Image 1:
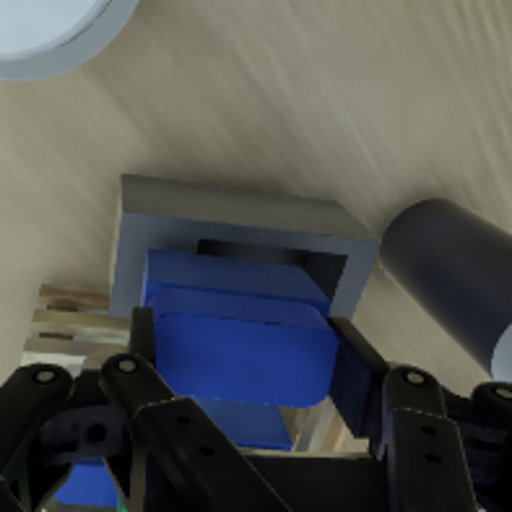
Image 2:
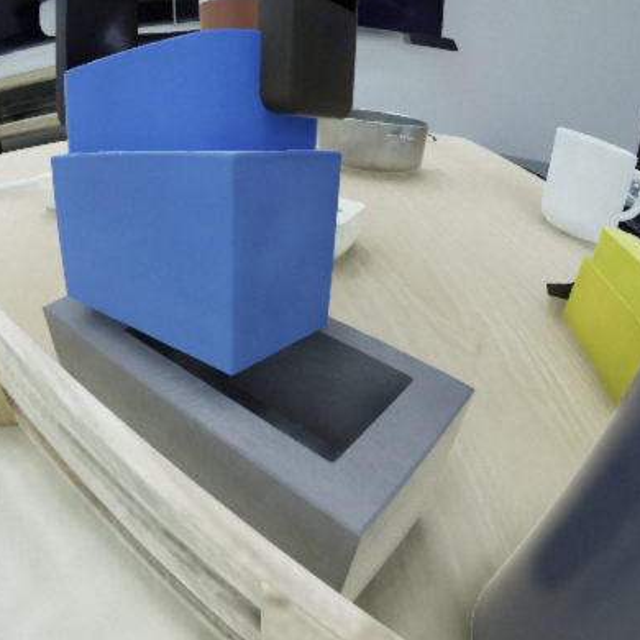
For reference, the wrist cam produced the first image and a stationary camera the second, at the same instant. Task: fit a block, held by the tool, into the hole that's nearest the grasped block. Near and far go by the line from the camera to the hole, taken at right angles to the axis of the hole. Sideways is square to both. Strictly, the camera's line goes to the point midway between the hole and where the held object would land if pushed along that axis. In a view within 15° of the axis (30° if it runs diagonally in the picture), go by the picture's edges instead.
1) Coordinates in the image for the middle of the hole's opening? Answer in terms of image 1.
(265, 281)
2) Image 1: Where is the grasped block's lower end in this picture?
(218, 293)
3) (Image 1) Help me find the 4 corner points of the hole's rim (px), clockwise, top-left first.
(199, 237), (348, 255), (325, 320), (185, 306)
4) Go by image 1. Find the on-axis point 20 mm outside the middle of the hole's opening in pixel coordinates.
(278, 305)
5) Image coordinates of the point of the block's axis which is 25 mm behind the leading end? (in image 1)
(227, 318)
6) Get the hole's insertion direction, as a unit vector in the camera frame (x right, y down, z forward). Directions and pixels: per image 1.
[-0.07, -0.50, 0.86]
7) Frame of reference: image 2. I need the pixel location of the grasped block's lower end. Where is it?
(182, 305)
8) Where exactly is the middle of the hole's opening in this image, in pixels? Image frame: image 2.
(259, 350)
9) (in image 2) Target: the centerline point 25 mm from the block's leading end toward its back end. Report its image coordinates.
(178, 202)
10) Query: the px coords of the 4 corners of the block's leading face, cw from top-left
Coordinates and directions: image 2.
(66, 295), (155, 266), (328, 324), (231, 376)
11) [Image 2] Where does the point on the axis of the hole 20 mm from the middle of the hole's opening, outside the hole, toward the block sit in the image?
(259, 271)
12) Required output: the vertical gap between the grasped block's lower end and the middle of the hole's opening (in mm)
6 mm
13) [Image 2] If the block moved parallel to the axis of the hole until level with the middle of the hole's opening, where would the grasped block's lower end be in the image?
(185, 326)
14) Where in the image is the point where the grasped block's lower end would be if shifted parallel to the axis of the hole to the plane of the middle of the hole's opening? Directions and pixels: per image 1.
(216, 286)
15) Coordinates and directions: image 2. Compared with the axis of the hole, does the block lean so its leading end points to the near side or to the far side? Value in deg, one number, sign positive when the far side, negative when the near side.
-8
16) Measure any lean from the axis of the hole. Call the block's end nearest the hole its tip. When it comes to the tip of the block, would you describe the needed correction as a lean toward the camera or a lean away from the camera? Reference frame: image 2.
Away
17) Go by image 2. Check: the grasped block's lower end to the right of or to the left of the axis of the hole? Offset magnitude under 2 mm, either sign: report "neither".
Left
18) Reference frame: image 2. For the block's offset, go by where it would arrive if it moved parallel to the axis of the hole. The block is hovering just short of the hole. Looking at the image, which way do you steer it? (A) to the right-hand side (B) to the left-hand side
A
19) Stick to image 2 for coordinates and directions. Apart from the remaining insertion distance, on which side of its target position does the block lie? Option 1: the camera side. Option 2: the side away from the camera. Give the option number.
2
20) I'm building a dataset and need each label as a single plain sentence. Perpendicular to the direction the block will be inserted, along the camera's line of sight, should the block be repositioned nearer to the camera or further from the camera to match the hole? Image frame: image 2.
It should be repositioned nearer to the camera.
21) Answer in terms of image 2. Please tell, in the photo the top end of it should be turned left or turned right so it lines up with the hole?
left
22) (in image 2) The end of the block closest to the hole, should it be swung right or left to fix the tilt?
It should be swung right.
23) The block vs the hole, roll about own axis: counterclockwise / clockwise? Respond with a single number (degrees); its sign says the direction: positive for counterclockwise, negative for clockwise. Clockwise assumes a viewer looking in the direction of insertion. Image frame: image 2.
1
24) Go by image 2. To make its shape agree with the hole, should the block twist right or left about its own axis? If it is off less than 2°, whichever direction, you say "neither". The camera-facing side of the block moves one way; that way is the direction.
neither
